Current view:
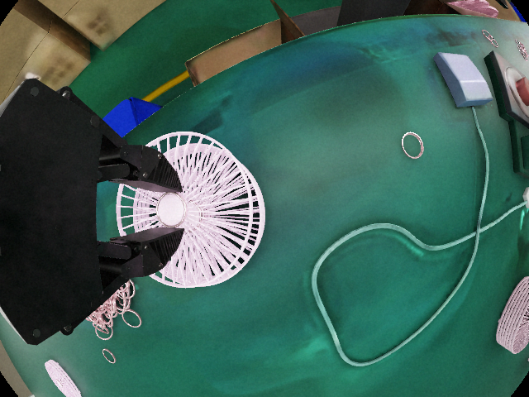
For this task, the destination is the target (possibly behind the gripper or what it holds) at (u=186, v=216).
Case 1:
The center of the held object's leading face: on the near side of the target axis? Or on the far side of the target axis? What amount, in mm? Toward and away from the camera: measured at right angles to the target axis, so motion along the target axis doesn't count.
far side, 4.8 mm

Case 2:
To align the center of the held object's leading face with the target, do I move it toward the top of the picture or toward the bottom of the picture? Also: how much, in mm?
down, 6.5 mm

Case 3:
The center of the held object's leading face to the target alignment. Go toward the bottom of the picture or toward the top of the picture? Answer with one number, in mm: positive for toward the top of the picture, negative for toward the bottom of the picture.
-6.5

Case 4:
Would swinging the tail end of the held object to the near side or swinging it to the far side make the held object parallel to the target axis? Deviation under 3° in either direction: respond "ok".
ok
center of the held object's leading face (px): (176, 209)
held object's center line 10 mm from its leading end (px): (171, 209)
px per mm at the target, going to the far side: 0.9
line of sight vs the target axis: 27°
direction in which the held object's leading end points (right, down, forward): [0.10, 0.04, 0.99]
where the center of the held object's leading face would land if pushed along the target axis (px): (181, 209)
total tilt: 1°
